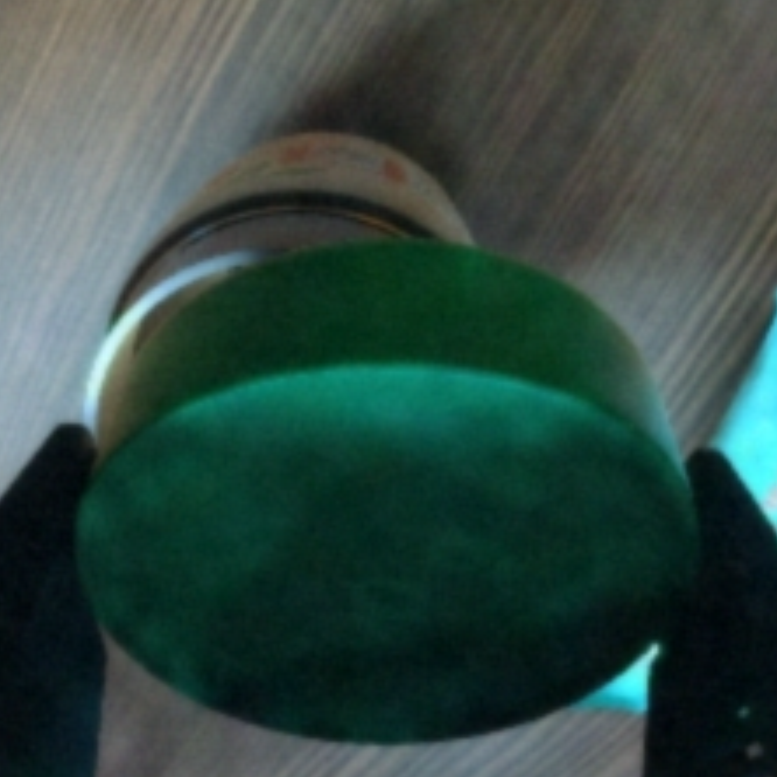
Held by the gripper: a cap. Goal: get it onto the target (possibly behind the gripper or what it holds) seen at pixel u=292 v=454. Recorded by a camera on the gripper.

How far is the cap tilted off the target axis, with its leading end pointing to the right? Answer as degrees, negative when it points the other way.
0.0

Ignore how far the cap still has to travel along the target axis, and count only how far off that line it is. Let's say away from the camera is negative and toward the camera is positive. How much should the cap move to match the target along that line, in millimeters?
-4.5 mm

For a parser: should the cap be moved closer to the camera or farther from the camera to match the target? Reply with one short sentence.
It should be moved farther from the camera.

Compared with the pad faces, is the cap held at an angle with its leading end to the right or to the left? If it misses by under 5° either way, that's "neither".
neither

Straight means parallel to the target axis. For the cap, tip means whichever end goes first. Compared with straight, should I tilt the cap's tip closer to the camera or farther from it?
Farther from the camera.

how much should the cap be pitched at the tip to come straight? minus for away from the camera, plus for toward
-13.8°

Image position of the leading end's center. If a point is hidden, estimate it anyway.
(388, 478)

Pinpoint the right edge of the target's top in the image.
(508, 466)

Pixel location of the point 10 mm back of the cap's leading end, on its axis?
(387, 540)

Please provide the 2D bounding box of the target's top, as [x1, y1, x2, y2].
[84, 248, 509, 616]

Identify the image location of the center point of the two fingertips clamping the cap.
(388, 472)

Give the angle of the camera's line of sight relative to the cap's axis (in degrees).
45.4°

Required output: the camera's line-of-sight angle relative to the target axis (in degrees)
30.4°

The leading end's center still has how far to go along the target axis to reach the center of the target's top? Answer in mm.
11.9 mm

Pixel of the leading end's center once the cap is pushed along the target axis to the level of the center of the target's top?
(386, 432)
